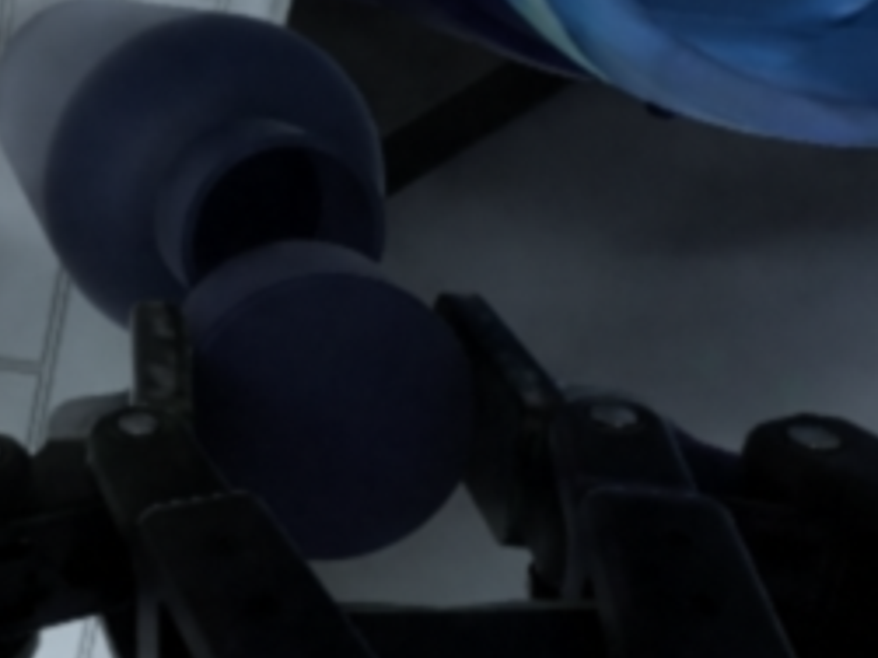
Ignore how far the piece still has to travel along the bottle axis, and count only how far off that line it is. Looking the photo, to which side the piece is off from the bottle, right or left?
Left

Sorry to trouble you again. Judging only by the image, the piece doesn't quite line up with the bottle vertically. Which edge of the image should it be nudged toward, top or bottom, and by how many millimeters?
Top, 17.6 mm

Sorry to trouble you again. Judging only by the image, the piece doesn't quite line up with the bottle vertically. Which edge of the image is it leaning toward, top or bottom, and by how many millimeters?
Bottom, 17.6 mm

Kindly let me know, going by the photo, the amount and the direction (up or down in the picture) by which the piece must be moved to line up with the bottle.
Up, 17.6 mm

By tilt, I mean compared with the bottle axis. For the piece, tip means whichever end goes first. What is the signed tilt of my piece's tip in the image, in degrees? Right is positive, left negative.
9.6°

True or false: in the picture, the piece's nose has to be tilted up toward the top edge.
True
